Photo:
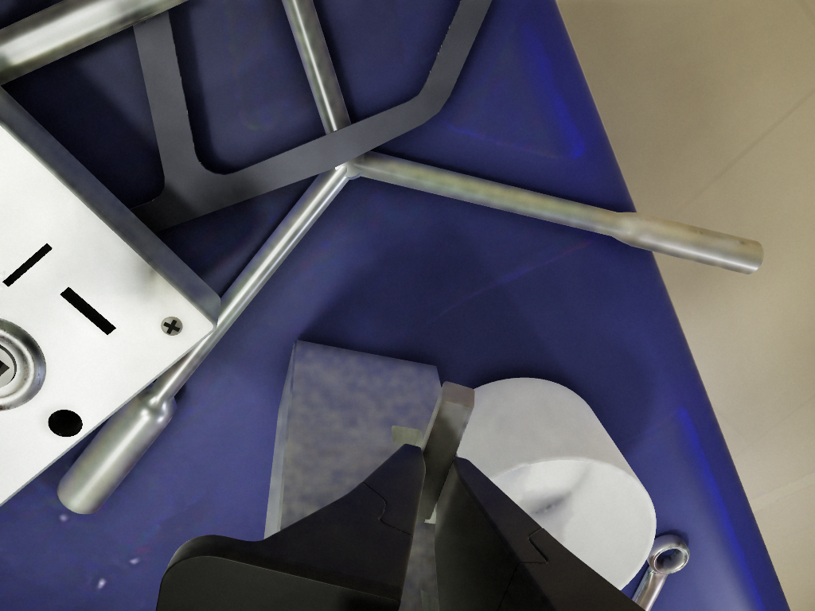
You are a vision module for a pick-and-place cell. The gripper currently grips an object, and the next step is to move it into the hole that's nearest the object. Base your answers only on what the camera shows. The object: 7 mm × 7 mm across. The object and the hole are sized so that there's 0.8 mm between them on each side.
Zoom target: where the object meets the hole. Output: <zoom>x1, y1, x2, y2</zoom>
<zoom>310, 380, 540, 610</zoom>
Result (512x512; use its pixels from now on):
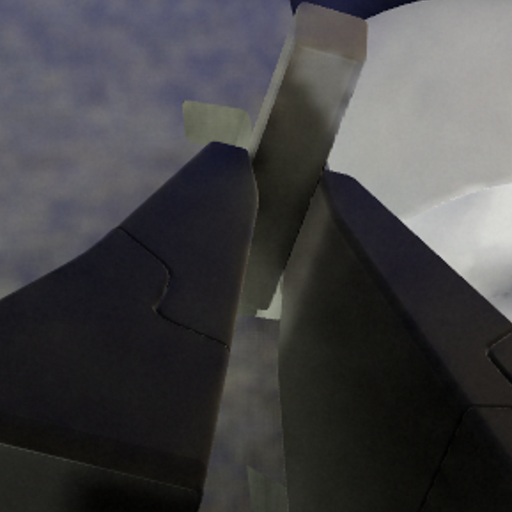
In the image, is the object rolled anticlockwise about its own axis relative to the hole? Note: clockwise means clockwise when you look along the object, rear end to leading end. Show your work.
Across its leading end, its midline runs from [206, 271] to [271, 290]
Matched to the hole, that would run from [206, 276] to [271, 285]
So it's rolled about 11° clockwise
Final answer: No
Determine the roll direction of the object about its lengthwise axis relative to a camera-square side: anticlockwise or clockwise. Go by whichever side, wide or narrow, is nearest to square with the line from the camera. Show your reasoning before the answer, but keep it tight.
Across its leading end, its midline runs from [206, 271] to [271, 290]
Square to the camera, that would run from [207, 268] to [270, 293]
So it's rolled about 9° anticlockwise
Final answer: Anticlockwise
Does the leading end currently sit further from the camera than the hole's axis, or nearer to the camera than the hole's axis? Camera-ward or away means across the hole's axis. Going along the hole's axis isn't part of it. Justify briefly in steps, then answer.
Leading end at [239, 280], hole at [241, 286]
Gap along the axis ≈ 3.8 mm
Pushed straight in, it lands at [229, 308]
Its miss has a component of 25.0 px nearer to the camera
Scale that way ≈ 6.21 px/mm
Offset = 25.0 / 6.21 = 4.0 mm
Final answer: Nearer
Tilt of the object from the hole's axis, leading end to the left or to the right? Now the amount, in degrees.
1° left
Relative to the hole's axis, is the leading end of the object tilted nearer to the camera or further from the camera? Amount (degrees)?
4° further
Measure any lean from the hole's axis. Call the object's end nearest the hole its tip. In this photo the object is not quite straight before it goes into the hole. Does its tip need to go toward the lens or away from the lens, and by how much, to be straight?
Toward the lens, 4°
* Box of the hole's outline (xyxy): [199, 253, 285, 320]
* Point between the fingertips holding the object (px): [278, 188]
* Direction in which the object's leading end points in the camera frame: [-0.26, 0.84, 0.48]
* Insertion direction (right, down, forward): [-0.26, 0.87, 0.41]
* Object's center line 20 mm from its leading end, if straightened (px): [293, 125]
